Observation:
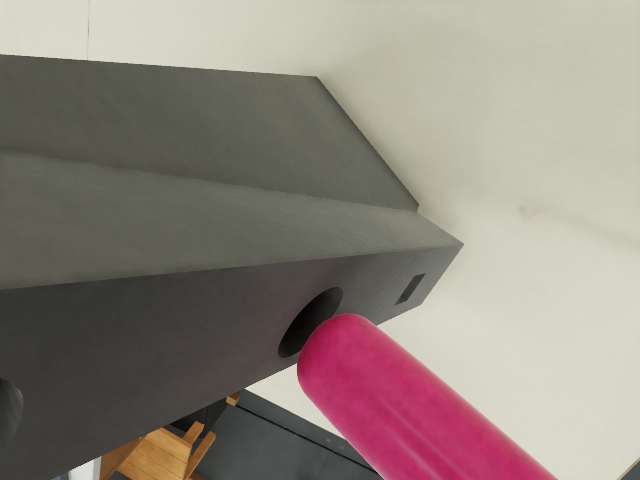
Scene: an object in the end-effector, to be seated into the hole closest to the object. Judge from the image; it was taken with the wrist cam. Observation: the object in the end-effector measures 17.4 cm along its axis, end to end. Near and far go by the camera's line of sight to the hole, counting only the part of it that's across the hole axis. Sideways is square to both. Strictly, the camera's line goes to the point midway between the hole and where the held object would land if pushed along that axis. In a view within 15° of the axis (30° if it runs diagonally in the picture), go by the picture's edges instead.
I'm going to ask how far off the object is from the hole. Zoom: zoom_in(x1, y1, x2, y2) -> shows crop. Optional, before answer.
zoom_in(170, 150, 500, 480)
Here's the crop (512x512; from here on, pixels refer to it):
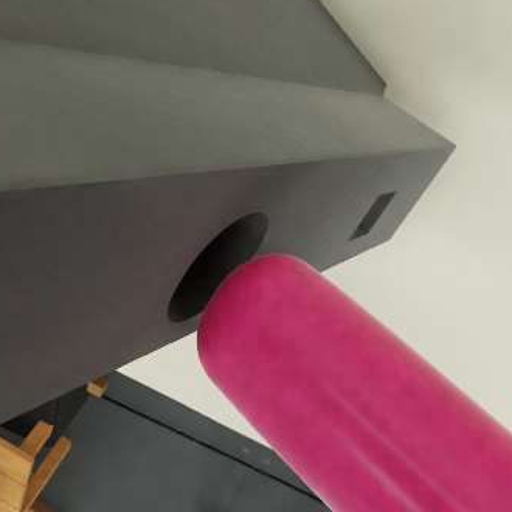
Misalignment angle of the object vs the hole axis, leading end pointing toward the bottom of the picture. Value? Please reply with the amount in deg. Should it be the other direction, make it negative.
1
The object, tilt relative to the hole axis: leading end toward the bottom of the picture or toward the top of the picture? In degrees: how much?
down, 1°
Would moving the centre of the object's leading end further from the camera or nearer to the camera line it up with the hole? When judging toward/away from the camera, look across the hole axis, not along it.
further
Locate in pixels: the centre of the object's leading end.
x=223, y=286
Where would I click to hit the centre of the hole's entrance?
x=220, y=268
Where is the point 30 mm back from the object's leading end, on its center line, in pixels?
x=389, y=441
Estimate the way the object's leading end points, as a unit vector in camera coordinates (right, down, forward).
[-0.71, -0.56, 0.42]
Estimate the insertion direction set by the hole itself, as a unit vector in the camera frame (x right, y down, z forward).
[-0.70, -0.57, 0.43]
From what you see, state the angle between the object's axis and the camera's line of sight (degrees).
74°
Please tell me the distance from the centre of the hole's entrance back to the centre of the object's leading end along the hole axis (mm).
4.2 mm
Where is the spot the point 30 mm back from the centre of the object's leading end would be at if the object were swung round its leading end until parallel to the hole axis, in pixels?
x=386, y=444
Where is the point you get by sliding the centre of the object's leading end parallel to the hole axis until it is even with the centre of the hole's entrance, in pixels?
x=204, y=268
